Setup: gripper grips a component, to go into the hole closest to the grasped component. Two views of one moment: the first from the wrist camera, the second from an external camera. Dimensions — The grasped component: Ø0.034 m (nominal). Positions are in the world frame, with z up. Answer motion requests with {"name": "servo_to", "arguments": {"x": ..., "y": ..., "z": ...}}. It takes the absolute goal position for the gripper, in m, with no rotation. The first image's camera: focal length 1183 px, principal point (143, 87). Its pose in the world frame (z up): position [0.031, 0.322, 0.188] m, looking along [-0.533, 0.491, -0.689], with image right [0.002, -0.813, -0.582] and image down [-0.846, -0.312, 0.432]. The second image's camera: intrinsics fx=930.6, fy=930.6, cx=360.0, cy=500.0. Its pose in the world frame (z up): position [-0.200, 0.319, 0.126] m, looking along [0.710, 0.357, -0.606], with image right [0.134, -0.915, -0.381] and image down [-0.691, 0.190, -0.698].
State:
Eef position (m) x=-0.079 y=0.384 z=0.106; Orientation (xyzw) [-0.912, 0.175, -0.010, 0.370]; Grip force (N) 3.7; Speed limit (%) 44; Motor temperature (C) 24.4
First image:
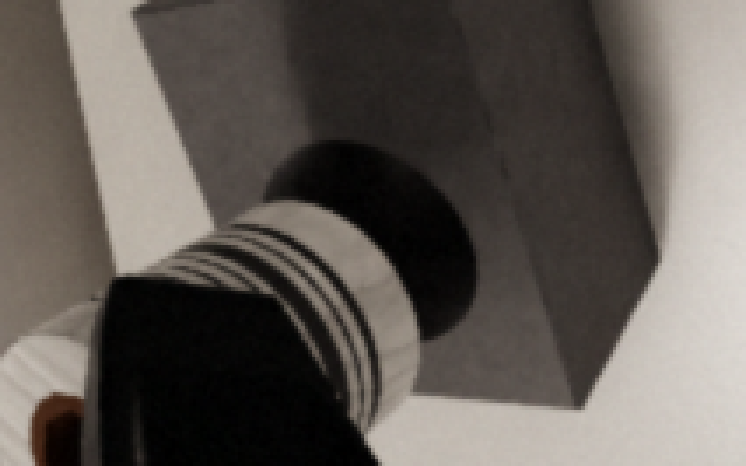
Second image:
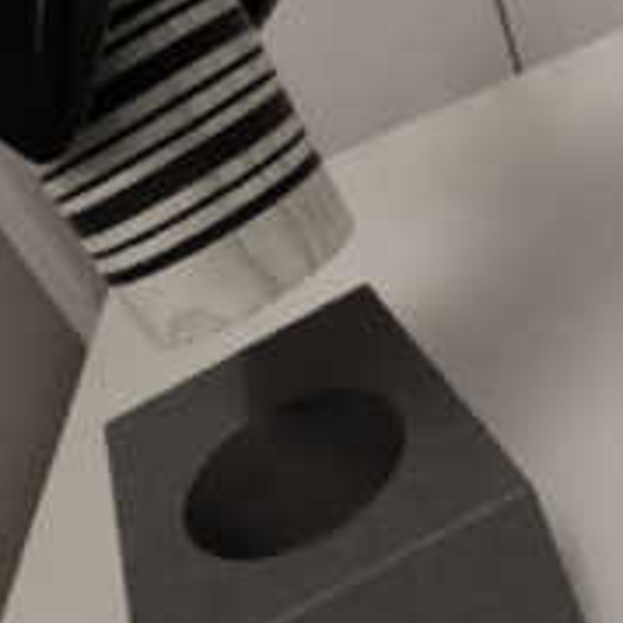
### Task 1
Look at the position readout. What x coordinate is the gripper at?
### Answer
-0.079
